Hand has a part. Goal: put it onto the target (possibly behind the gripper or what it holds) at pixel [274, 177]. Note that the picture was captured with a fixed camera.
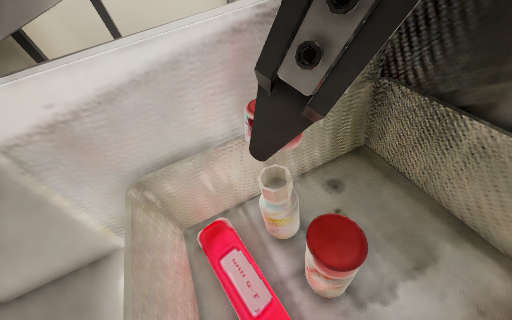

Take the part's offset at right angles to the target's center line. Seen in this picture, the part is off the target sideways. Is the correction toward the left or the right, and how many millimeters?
Toward the left, 2.0 mm
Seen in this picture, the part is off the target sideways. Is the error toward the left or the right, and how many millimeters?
Toward the right, 2.0 mm
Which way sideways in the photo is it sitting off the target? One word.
right
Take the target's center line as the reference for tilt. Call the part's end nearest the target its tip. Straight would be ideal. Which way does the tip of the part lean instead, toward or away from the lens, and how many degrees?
Toward the lens, 11°
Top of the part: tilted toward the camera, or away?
Away
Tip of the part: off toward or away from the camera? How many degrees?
Toward, 11°
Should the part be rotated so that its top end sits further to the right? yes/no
no
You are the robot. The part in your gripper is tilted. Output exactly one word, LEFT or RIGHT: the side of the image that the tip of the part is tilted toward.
LEFT
